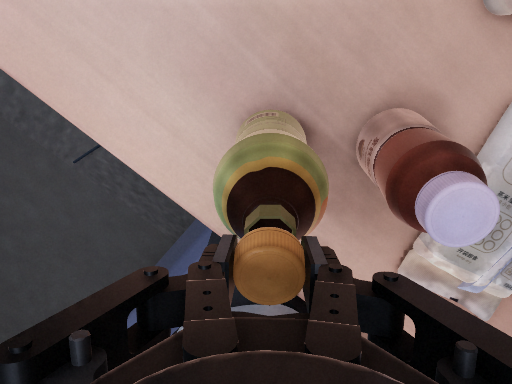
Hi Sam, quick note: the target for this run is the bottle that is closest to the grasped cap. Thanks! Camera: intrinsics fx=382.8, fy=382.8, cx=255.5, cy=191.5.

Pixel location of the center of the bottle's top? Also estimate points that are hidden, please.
[270, 239]
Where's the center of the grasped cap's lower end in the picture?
[269, 255]
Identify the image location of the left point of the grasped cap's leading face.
[234, 255]
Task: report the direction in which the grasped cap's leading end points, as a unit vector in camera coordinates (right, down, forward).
[0.04, -0.43, 0.90]
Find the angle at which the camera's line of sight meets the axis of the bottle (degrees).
29°
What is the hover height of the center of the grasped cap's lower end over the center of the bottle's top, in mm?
10 mm
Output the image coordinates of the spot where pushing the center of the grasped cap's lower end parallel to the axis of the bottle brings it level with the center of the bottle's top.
[269, 245]
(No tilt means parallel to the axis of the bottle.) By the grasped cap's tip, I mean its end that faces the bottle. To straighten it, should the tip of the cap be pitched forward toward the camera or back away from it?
The tip should be pitched back away from the camera.
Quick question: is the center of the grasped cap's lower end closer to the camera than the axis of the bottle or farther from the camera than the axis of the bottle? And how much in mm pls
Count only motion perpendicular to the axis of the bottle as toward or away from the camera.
farther, 3 mm
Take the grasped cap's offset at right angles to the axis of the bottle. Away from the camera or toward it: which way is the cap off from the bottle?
away
